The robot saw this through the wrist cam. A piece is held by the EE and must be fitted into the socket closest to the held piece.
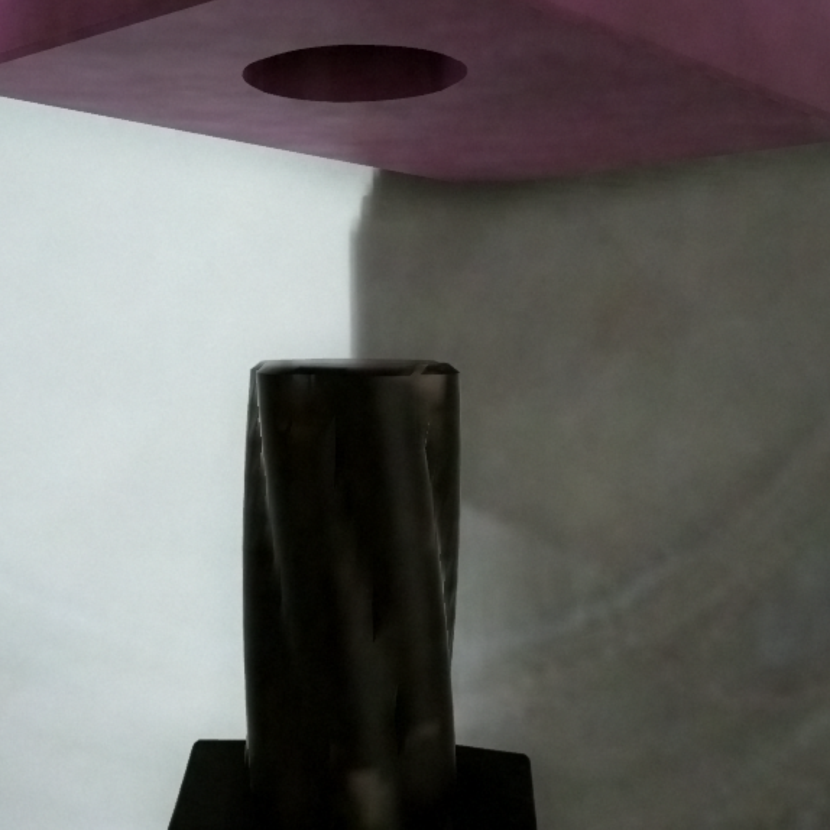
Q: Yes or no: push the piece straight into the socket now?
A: No. Swing the piece's back end 3° closer to the camera, pivoting on its leading end. Shift the piece 2.2 mm farther from the camera. Then slide it straight in.
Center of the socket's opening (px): [353, 76]
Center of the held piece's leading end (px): [352, 362]
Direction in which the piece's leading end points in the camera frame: [0.00, -1.00, 0.03]
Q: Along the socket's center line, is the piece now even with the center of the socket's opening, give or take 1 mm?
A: No
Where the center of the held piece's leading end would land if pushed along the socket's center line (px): [351, 68]
